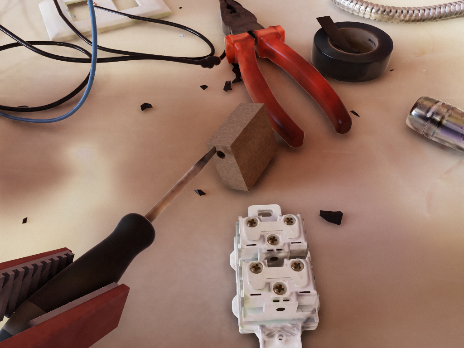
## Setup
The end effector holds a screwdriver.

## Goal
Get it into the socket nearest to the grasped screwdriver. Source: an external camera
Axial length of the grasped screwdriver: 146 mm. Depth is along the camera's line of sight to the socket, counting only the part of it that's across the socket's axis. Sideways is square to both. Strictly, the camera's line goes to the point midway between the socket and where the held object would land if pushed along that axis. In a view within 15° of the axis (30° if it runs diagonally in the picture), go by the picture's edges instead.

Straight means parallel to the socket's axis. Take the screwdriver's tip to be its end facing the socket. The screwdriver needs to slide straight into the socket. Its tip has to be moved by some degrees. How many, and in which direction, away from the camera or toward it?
4.1 degrees, toward the camera.
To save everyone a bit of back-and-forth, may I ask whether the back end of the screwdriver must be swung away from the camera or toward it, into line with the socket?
Away
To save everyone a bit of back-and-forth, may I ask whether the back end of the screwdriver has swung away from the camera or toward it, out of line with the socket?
Toward
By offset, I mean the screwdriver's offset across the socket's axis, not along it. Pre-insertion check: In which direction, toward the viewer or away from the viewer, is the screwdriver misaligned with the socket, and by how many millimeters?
Toward the viewer, 5.2 mm
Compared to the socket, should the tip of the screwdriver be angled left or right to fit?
Left.
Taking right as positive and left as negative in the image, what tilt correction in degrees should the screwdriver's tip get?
-3.2°
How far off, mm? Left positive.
4.5 mm
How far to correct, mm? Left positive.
-4.5 mm
